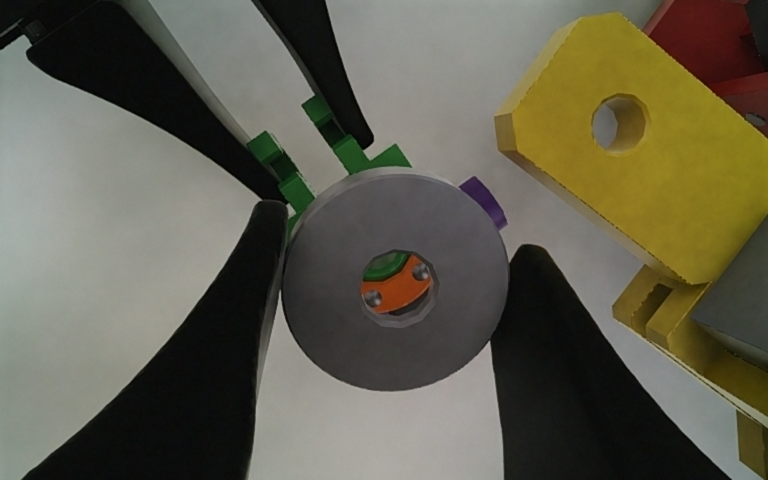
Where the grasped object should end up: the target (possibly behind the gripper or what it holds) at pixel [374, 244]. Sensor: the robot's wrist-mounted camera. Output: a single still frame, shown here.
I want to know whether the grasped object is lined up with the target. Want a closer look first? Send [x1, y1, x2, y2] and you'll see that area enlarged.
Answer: [190, 50, 580, 440]
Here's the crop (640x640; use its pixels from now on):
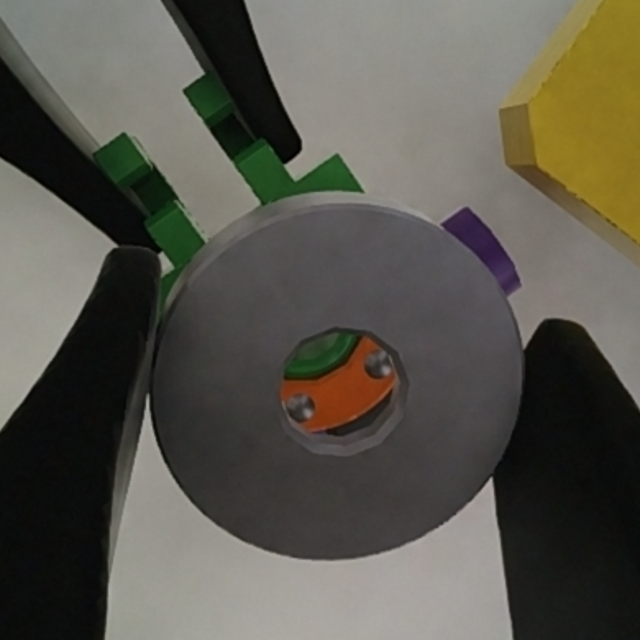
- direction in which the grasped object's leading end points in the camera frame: [-0.12, -0.27, 0.96]
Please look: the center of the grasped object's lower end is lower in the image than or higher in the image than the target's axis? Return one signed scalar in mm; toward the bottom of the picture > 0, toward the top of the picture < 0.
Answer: 2
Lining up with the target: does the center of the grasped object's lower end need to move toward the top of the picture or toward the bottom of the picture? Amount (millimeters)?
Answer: up, 2 mm
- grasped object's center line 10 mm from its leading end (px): (340, 391)
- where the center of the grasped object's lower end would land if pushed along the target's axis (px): (310, 328)
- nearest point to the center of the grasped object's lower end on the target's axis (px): (321, 353)
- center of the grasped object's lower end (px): (330, 365)
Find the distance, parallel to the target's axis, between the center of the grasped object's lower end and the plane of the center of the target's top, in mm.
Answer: Hard to tell from nearly end-on: about 22 to 39 mm. A side view would settle it.
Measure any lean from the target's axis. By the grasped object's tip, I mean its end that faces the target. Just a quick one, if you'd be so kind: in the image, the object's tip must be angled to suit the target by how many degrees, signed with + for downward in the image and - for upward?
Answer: +8°
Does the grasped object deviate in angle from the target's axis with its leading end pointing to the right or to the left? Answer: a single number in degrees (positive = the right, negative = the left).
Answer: -2
